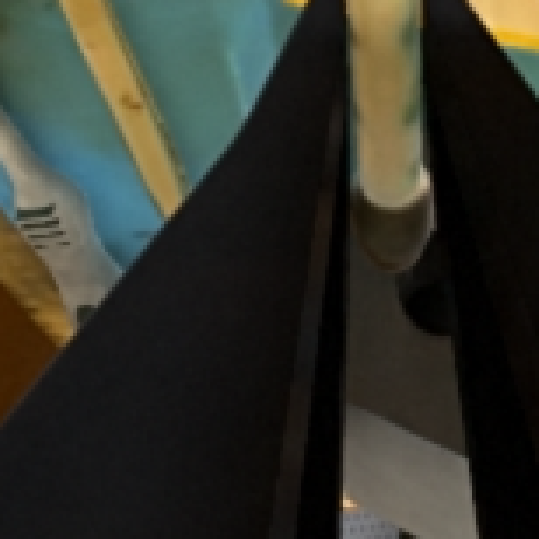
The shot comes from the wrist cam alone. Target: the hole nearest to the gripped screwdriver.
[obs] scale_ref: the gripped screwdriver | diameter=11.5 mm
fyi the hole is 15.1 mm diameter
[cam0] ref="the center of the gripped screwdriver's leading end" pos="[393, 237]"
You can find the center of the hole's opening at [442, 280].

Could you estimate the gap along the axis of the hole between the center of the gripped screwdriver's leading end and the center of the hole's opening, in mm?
28.0
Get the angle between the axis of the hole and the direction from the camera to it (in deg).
23.2
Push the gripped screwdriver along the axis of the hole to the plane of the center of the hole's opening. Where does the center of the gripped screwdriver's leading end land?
[398, 329]
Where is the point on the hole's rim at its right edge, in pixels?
[488, 280]
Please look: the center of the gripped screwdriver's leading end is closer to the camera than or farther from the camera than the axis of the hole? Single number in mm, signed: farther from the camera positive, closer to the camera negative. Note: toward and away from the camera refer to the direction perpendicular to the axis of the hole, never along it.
-6.6
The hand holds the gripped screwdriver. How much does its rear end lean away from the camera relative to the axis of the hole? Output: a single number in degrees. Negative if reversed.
+4.3
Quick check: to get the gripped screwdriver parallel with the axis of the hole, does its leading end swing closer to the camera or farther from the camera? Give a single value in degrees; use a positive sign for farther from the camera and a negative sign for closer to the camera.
+4.3
